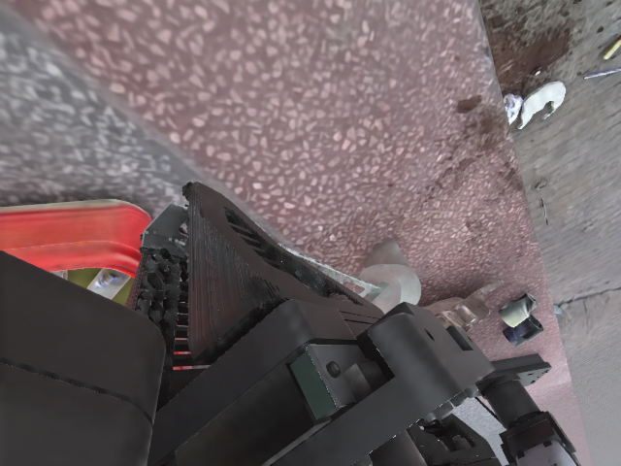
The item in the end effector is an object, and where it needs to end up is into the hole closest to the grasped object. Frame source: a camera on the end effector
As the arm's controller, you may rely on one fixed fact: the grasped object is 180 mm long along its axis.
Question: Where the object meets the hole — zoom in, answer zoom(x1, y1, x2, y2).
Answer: zoom(310, 250, 410, 350)
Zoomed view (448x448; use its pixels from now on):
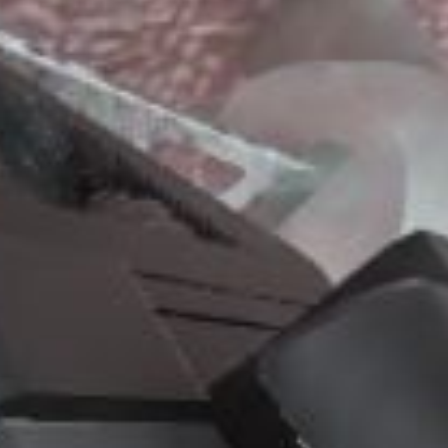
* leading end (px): (262, 201)
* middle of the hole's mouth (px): (300, 181)
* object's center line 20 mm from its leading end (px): (213, 183)
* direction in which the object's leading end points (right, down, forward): [0.52, 0.28, 0.81]
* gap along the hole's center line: 7 mm
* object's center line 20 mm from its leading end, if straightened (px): (198, 210)
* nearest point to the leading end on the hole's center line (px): (279, 184)
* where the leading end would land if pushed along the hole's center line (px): (283, 198)

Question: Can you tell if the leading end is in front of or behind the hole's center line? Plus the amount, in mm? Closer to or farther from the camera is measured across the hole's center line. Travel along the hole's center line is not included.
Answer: 4 mm behind

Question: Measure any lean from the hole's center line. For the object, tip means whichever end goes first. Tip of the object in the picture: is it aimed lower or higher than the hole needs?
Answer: lower

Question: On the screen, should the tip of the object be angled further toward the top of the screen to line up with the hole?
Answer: Yes

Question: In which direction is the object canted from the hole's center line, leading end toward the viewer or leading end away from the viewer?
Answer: away
